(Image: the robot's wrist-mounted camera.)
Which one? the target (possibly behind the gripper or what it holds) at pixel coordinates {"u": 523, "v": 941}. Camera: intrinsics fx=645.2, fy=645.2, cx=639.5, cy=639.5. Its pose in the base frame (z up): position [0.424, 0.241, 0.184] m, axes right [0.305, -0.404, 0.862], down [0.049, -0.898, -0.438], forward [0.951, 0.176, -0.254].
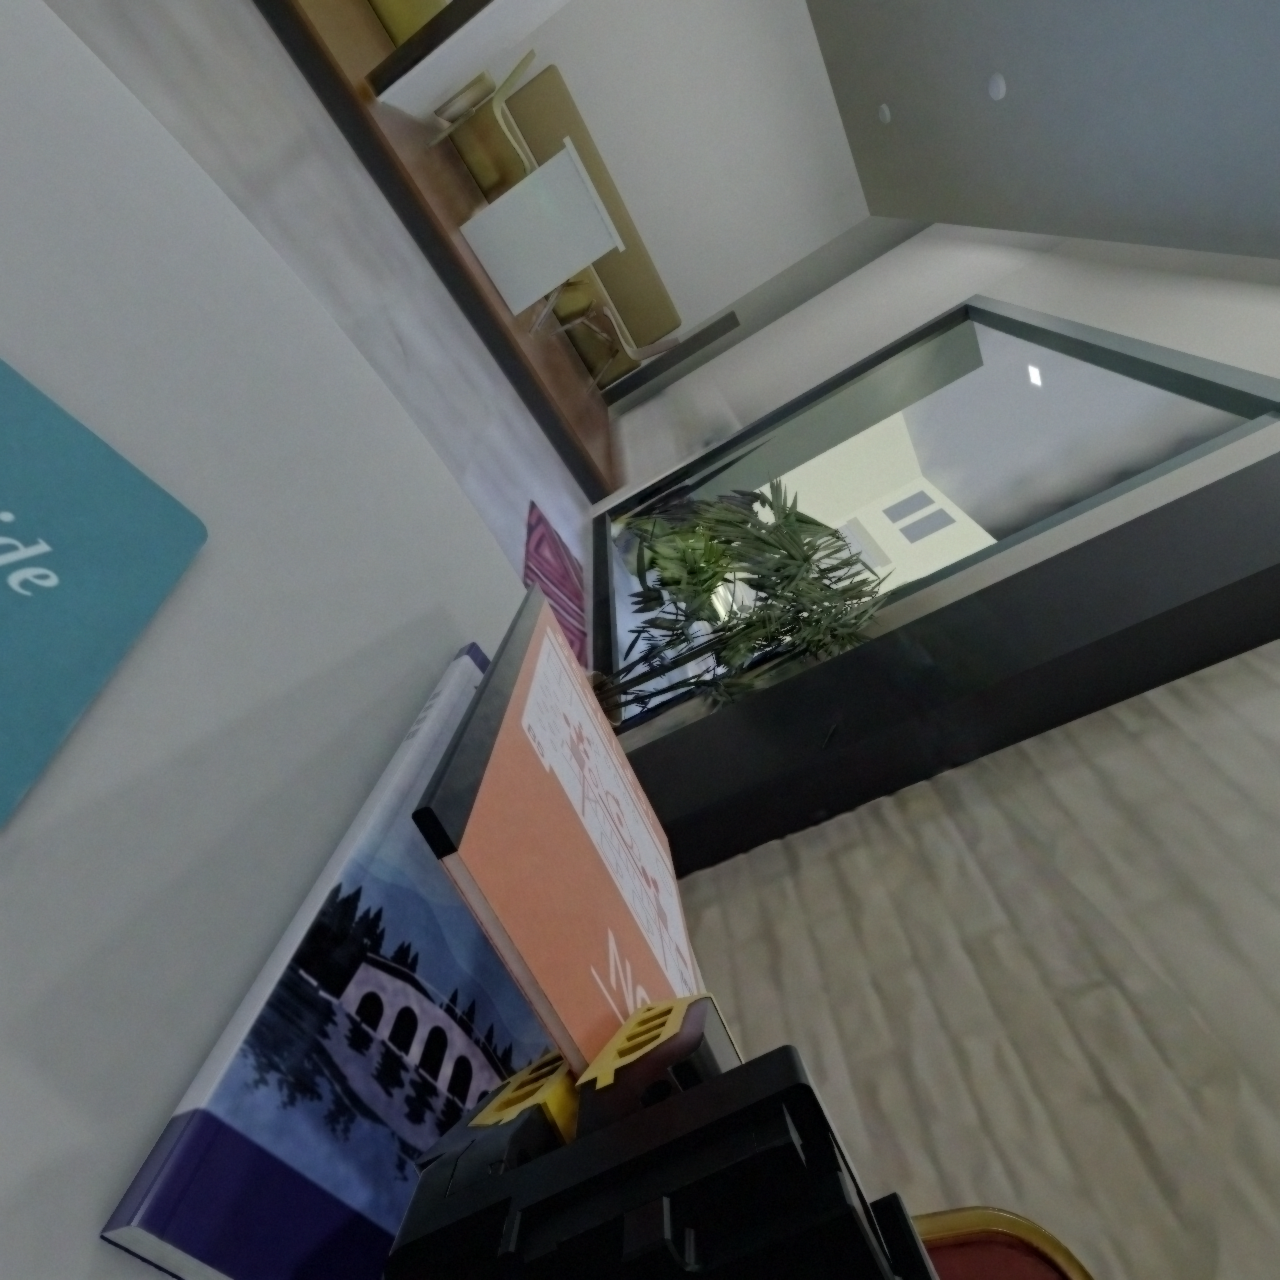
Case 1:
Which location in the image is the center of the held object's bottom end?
(605, 834)
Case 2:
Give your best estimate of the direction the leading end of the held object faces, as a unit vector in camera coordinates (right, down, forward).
[-0.91, 0.42, 0.04]
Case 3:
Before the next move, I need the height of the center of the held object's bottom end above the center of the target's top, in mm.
58 mm
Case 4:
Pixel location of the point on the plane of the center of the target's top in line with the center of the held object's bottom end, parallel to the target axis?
(490, 883)
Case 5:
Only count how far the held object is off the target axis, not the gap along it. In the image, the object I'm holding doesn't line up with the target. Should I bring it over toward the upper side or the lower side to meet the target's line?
lower
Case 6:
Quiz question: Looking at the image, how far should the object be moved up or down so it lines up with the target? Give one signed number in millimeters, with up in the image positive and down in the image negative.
-27 mm
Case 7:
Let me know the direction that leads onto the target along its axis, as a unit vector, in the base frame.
[0.00, 0.00, -1.00]
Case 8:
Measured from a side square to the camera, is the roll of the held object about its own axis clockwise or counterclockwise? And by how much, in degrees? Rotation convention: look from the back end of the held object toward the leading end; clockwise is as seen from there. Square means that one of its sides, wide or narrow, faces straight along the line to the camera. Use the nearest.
counterclockwise, 29°
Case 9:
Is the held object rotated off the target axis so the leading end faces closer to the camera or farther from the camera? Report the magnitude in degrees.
closer, 13°
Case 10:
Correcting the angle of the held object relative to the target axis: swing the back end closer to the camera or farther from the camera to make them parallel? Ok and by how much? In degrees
closer, 13°
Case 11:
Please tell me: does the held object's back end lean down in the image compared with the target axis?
no
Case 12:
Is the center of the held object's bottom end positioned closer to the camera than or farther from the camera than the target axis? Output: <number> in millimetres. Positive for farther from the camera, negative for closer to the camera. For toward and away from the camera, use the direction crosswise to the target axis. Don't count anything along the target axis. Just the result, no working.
-11
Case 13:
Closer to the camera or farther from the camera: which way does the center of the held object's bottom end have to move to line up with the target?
farther
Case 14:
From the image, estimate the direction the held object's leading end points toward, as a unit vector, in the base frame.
[-0.22, 0.00, -0.97]
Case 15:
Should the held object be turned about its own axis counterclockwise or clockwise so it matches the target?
counterclockwise
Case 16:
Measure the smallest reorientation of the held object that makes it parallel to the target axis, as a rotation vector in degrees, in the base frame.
[0, -13, 0]
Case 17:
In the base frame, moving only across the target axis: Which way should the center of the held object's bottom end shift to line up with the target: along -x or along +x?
+x
